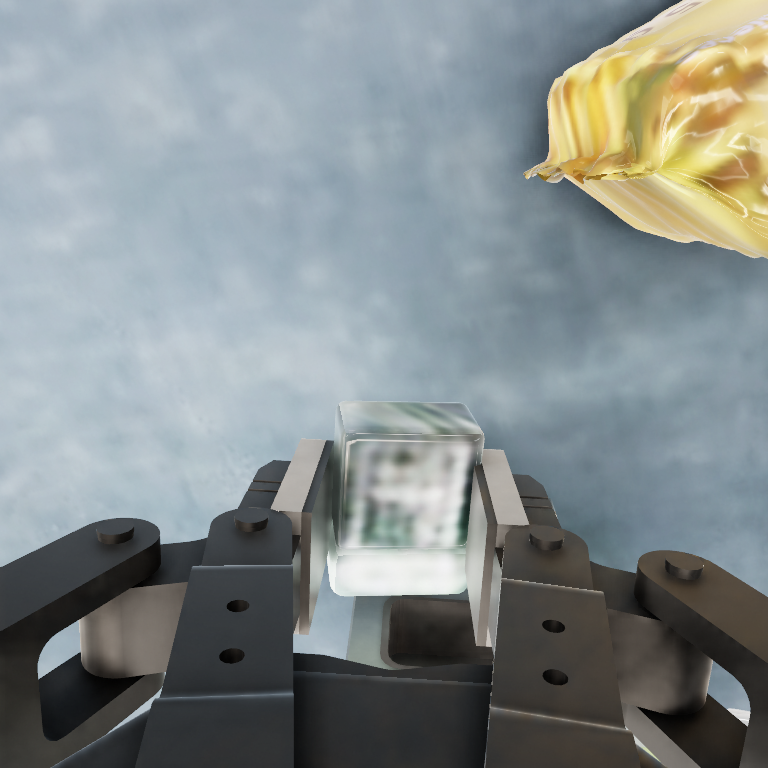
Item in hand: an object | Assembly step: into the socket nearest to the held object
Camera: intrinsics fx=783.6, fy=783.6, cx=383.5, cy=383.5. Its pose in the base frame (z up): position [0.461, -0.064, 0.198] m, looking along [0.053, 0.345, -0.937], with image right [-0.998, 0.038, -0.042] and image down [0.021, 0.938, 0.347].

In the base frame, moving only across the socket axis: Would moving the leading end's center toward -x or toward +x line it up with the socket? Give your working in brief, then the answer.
Move to the right ≈ 15.7 mm, along [-0.99, 0.09, 0.06]
Move away from the viewer ≈ -1.4 mm, along [-0.06, 0.01, -1.00]
x: 15.7 × -0.99 + -1.4 × -0.06 = -15.5 mm
So: -x
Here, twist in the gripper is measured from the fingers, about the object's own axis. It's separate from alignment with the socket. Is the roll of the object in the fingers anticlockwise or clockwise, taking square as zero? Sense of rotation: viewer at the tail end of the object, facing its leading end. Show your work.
Across its leading end, its midline runs from (329, 577) to (459, 575)
Square in the fingers, that would run from (329, 571) to (460, 582)
So it's rolled about 10° anticlockwise
So: anticlockwise
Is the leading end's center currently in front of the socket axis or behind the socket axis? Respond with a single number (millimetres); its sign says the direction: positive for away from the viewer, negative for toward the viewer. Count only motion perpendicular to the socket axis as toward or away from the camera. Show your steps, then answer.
Leading end at (395, 576), socket at (467, 634)
Gap along the axis ≈ 11.3 mm
Pushed straight in, it lands at (392, 622)
Its miss has a component of 4.2 px away from the viewer
Scale that way ≈ 3.04 px/mm
Offset = 4.2 / 3.04 = 1.4 mm
So: 1.4
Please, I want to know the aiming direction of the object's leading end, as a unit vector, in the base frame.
[0.11, 0.99, 0.01]
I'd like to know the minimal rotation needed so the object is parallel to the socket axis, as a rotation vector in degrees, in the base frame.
[0, 0, 1]
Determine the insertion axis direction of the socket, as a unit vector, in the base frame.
[0.09, 1.00, 0.00]
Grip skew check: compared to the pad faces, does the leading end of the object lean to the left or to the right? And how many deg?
1° left
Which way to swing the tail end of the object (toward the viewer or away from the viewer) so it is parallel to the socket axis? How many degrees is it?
0°
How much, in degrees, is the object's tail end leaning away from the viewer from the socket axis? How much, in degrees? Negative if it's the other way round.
0
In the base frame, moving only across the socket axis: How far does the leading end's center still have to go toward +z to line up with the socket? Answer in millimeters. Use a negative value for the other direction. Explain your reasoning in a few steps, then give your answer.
Move to the right ≈ 15.7 mm, along [-0.99, 0.09, 0.06]
Move away from the viewer ≈ -1.4 mm, along [-0.06, 0.01, -1.00]
z: 15.7 × 0.06 + -1.4 × -1.0 = 2.3 mm
So: 2.3
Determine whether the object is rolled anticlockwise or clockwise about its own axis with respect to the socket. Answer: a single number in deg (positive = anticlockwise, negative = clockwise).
10
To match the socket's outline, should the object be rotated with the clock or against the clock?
with
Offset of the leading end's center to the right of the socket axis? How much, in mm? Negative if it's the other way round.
-15.7
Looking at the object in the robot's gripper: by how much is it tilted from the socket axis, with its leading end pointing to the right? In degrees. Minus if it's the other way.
-1
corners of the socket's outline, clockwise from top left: (390, 598), (538, 607), (553, 675), (386, 664)
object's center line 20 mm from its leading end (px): (402, 489)
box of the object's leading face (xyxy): [326, 554, 468, 601]
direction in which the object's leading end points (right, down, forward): [-0.07, 0.94, 0.34]
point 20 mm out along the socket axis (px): (475, 551)
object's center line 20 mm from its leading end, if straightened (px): (400, 490)
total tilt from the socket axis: 1°
